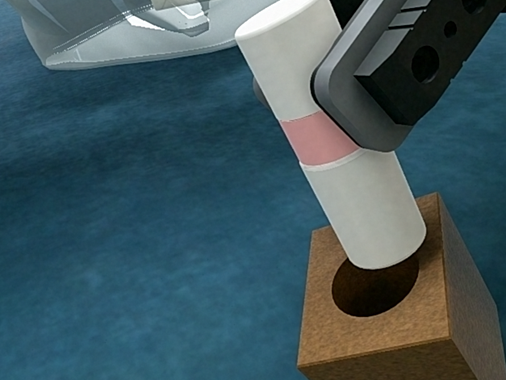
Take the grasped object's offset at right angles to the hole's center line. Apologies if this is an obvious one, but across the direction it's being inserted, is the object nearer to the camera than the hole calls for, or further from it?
further
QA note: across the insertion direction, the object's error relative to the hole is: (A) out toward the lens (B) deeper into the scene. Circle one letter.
B
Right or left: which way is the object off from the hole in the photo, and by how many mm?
Right, 7.3 mm
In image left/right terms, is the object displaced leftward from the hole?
No
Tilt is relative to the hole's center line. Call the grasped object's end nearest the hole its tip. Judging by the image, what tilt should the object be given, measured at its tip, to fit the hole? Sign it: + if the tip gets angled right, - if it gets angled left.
6.6°
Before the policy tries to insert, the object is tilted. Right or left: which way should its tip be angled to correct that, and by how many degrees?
Right, 6.6 degrees
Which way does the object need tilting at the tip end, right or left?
Right
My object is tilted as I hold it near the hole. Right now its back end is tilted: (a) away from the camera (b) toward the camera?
a
